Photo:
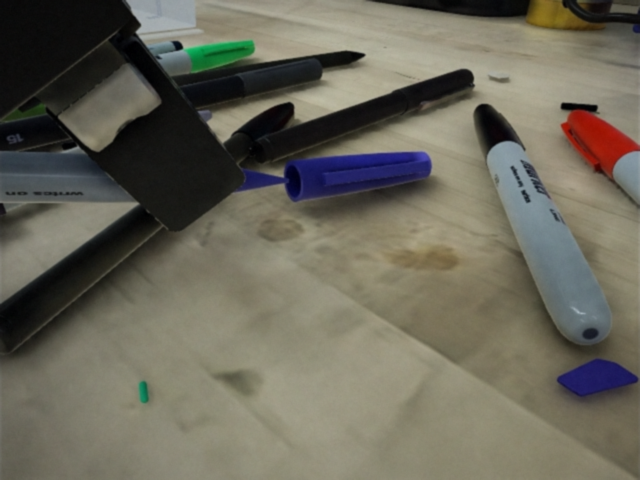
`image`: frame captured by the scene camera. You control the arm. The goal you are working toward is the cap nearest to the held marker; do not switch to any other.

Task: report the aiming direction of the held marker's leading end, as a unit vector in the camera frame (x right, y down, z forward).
[0.90, -0.04, 0.43]

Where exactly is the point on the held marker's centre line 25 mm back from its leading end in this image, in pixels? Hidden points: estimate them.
(194, 179)

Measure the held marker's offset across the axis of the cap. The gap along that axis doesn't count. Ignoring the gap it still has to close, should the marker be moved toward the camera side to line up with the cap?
No

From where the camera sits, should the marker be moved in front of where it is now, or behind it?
behind

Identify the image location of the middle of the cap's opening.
(293, 181)

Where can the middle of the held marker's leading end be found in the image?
(288, 180)

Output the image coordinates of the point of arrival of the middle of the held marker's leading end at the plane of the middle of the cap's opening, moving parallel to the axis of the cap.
(303, 178)

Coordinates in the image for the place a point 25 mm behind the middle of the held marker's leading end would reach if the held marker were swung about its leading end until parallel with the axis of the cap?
(197, 192)

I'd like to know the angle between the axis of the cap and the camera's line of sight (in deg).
63.2°

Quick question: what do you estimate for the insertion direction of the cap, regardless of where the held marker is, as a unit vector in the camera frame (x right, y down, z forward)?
[0.86, -0.17, 0.48]

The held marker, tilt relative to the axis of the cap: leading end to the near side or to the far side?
near side

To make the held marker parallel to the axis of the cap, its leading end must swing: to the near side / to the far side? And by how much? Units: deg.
far side, 4.0°

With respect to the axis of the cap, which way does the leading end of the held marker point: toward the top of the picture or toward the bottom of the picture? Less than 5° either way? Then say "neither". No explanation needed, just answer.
down

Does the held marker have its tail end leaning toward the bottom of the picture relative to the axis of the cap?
no

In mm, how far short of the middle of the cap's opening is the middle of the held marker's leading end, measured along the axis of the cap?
5 mm

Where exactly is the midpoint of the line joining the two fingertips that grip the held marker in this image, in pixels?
(201, 188)
